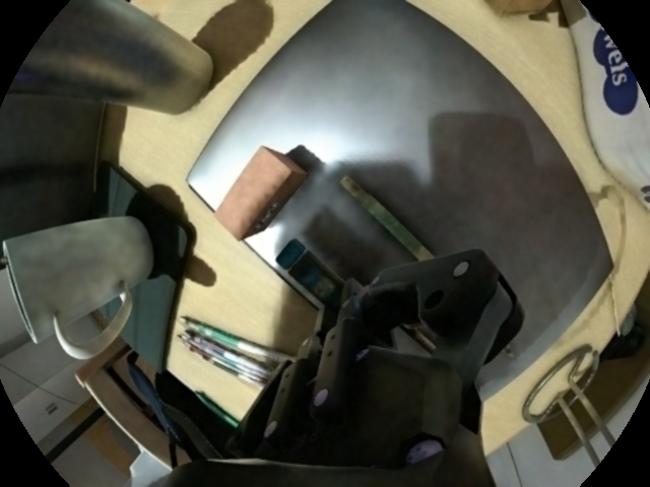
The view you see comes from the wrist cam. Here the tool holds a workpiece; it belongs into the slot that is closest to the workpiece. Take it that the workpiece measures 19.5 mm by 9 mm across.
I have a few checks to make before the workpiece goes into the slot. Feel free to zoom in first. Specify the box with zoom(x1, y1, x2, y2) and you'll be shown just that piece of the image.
zoom(210, 160, 360, 310)
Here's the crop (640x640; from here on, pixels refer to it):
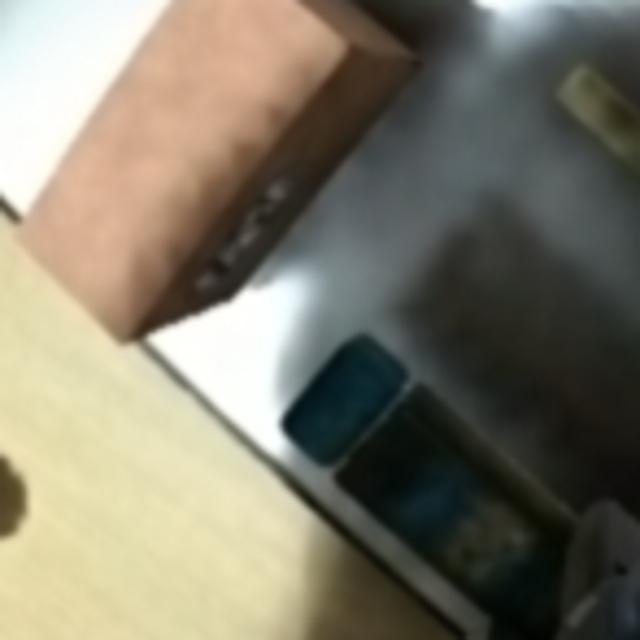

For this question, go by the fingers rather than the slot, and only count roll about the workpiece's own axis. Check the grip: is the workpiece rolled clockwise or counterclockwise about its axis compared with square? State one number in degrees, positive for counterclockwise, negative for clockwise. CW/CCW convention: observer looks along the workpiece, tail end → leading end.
10

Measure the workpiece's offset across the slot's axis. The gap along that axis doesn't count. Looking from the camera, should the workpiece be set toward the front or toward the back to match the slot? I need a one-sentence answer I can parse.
It should be set toward the front.

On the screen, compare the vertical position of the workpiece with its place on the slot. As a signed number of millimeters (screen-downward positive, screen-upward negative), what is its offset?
+8.8 mm

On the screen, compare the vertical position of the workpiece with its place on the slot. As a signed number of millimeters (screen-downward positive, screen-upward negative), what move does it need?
-8.8 mm

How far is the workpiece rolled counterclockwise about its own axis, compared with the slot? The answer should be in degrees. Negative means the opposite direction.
6

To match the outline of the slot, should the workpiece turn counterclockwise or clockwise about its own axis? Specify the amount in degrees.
6° clockwise

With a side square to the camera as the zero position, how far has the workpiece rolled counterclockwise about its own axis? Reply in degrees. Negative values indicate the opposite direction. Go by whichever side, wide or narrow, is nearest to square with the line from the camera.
29

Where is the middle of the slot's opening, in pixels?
[248, 230]

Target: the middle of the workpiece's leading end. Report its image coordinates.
[316, 376]

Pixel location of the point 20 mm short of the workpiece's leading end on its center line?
[417, 467]

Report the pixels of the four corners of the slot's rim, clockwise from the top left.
[277, 176], [304, 173], [221, 279], [191, 290]

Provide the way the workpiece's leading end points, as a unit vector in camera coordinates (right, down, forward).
[-0.74, -0.67, -0.03]

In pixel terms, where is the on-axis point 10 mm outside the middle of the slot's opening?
[299, 277]

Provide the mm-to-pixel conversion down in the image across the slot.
7.1

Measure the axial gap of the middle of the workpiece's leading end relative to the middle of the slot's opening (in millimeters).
20.4

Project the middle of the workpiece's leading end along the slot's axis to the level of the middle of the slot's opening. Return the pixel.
[216, 284]

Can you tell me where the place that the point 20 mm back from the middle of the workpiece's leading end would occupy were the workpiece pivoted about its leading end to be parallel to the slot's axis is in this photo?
[417, 467]
